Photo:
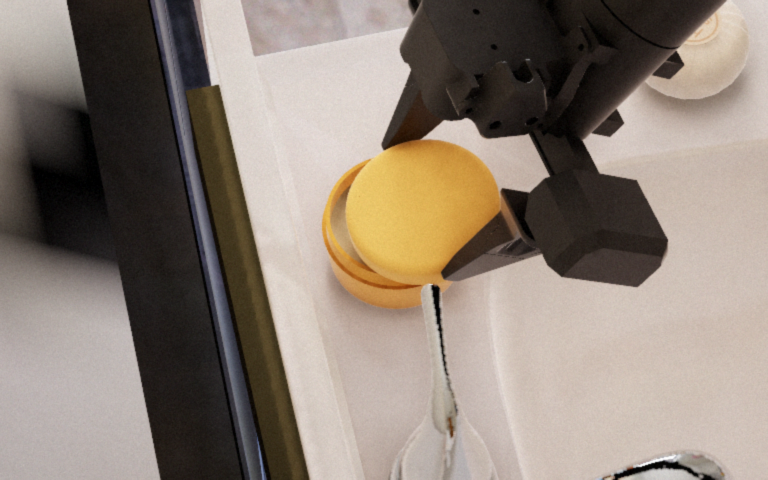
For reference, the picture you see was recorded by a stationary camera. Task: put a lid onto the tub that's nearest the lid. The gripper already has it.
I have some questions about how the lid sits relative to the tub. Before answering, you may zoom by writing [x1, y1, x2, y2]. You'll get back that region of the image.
[290, 90, 600, 400]
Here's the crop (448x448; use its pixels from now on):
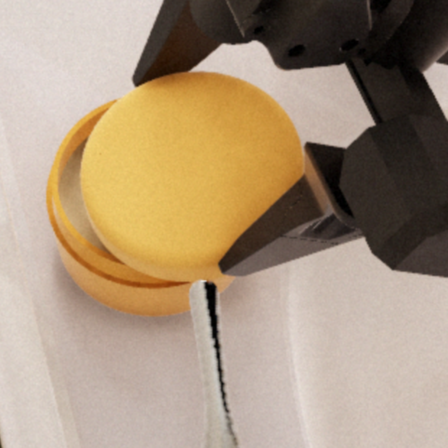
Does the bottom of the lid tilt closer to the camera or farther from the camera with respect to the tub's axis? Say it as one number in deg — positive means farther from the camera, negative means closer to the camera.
1
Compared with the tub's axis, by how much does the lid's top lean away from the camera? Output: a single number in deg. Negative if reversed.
-1
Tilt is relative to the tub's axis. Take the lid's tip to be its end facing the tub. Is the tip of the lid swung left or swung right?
It's swung right.
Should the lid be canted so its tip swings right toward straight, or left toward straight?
Left
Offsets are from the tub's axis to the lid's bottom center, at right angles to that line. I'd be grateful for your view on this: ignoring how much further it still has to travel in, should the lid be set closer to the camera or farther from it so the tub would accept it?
farther
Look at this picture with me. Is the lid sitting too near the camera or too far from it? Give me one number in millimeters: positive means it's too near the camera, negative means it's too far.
+6 mm
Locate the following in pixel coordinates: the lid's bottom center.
[195, 183]
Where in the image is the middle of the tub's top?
[152, 179]
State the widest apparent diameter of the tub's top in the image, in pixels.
206
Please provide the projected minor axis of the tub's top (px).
175
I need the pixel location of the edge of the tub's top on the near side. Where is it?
[153, 269]
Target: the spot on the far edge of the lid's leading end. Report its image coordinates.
[193, 87]
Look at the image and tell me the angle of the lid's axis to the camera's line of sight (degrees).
30
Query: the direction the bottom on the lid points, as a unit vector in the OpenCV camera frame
[0.13, 0.48, 0.87]
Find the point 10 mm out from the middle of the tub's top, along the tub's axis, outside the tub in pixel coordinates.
[152, 163]
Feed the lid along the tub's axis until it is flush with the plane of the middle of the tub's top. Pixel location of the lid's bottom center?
[195, 194]
